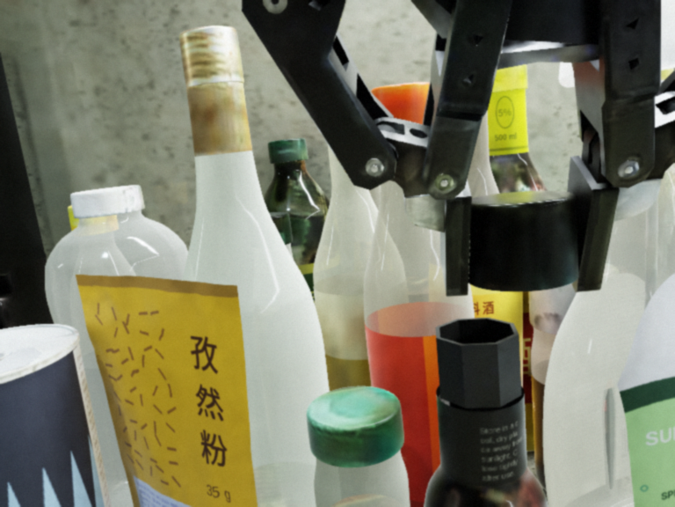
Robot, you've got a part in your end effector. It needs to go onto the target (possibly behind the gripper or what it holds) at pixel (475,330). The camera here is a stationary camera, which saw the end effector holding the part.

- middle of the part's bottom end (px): (520, 277)
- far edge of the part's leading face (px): (518, 265)
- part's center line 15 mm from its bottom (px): (518, 230)
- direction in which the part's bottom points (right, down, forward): [0.11, 0.98, 0.18]
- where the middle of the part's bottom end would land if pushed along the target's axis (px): (523, 337)
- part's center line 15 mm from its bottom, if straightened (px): (518, 230)

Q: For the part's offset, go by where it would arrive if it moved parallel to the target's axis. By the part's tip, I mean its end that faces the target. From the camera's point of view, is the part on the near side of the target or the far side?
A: The near side.

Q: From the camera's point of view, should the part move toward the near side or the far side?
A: Toward the far side.
